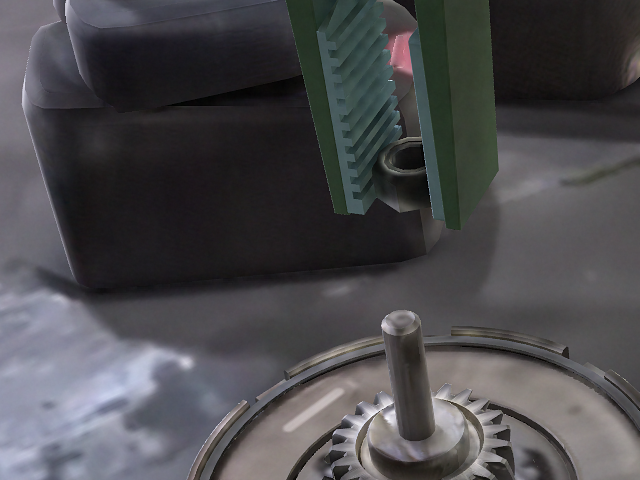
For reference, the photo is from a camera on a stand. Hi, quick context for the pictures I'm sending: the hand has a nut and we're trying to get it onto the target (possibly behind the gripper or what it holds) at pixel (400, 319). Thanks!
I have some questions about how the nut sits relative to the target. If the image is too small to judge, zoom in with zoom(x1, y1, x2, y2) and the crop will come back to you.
zoom(320, 160, 590, 430)
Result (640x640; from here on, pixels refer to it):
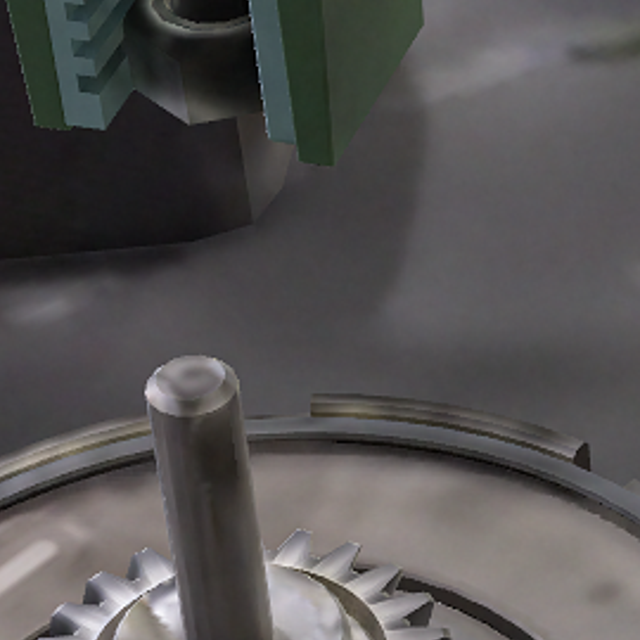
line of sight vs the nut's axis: 56°
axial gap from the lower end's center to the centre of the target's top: 34 mm
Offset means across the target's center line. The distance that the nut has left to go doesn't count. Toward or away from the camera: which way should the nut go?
Toward the camera
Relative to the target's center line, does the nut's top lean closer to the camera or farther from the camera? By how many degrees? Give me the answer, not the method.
1° farther
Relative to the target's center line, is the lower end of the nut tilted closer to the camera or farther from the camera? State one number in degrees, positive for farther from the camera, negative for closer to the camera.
-1
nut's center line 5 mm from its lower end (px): (222,21)
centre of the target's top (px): (190,377)
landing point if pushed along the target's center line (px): (267,344)
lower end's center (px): (228,65)
